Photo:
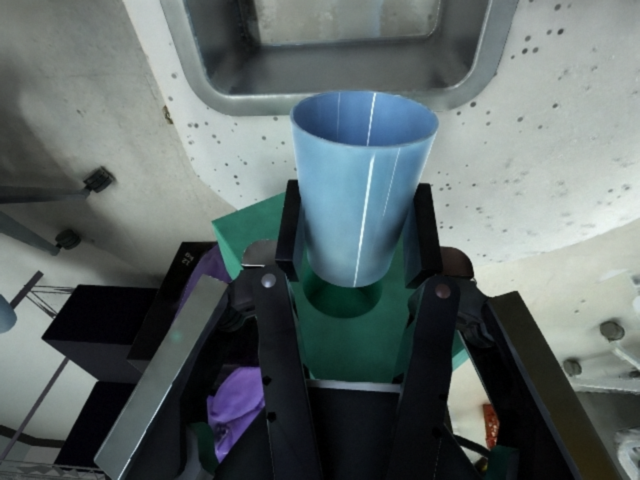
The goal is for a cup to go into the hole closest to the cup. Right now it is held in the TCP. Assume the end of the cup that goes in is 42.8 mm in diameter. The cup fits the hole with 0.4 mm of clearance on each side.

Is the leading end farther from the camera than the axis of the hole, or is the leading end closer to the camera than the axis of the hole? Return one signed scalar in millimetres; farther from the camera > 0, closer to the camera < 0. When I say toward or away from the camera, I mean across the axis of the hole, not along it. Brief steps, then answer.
Leading end at (348, 256), hole at (342, 282)
Gap along the axis ≈ 31.0 mm
Pushed straight in, it lands at (344, 294)
Its miss has a component of 11.3 px closer to the camera
Scale that way ≈ 1.54 px/mm
Offset = 11.3 / 1.54 = 7.3 mm
Answer: -7.3

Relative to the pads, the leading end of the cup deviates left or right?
left

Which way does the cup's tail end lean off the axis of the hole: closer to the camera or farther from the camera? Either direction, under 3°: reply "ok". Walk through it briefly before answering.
Leading end at (348, 256)
50 mm back along its center line: (358, 158)
If it were straight, that would be at (359, 165)
The difference has a component of 7.2 px farther from the camera
At about 1.59 px/mm, that's 7.2 / 1.59 = 4.5 mm
Its tail end leans asin(4.5 / 50) = 5° that way, so its leading end points closer to the camera
Answer: farther
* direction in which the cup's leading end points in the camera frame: [-0.01, 0.75, 0.67]
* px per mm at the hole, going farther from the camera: 1.5
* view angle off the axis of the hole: 36°
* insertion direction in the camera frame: [-0.01, 0.68, 0.73]
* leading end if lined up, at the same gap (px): (346, 244)
